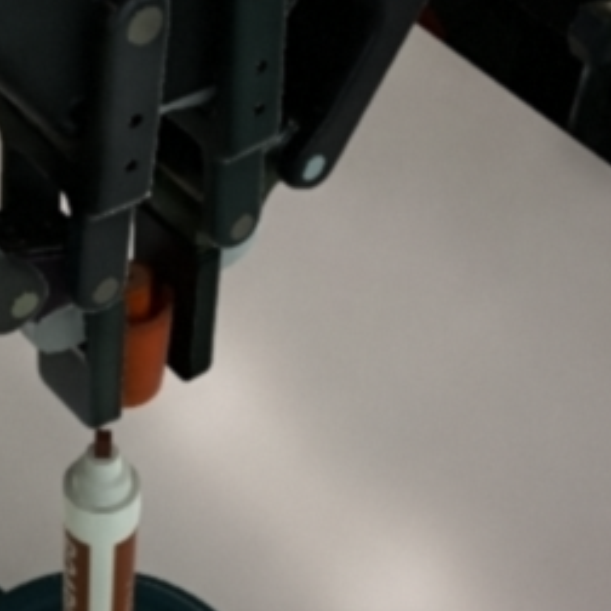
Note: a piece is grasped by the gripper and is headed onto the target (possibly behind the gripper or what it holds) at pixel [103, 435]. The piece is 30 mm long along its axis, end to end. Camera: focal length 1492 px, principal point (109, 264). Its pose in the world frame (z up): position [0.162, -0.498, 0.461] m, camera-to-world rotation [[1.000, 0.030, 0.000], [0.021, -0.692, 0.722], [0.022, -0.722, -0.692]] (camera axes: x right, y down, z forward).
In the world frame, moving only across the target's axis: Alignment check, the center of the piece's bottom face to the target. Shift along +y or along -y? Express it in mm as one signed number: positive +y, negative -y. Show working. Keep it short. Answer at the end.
Move right ≈ -3.3 mm, along [1.00, -0.01, 0.00]
Move farther from the camera ≈ -3.4 mm, along [0.01, 1.00, 0.00]
y: -3.3 × -0.01 + -3.4 × 1.0 = -3.4 mm
=> -3.4
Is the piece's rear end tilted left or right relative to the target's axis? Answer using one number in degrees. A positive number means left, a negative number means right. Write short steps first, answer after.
Bottom at (120, 377)
20 mm back along its center line: (124, 312)
If it were straight, that would be at (123, 311)
The difference has a component of 0.9 px right
At about 4.88 px/mm, that's 0.9 / 4.88 = 0.2 mm
Its rear end leans asin(0.2 / 20) = 1° that way, so its bottom points left
=> -1
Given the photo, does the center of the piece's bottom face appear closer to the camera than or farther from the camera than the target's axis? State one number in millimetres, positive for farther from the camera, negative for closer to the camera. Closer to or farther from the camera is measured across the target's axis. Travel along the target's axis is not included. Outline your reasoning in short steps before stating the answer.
Bottom at (120, 377), target at (103, 435)
Gap along the axis ≈ 15.4 mm
Pushed straight on, it lands at (118, 423)
Its miss has a component of 11.8 px farther from the camera
Scale that way ≈ 3.5 px/mm
Offset = 11.8 / 3.5 = 3.4 mm
=> +3.4
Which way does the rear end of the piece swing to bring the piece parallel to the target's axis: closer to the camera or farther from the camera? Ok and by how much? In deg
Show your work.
Bottom at (120, 377)
20 mm back along its center line: (124, 312)
If it were straight, that would be at (123, 311)
The difference has a component of 0.3 px closer to the camera
At about 3.49 px/mm, that's 0.3 / 3.49 = 0.1 mm
Its rear end leans asin(0.1 / 20) = 0° that way
=> 0°
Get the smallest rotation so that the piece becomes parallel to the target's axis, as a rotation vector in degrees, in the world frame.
[0, -1, 0]
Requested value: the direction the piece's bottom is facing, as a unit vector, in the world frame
[-0.01, 0.00, -1.00]
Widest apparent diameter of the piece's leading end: 85 px
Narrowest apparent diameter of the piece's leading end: 63 px
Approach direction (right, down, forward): [-0.02, 0.72, 0.69]
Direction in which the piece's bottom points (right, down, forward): [-0.03, 0.72, 0.69]
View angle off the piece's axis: 42°
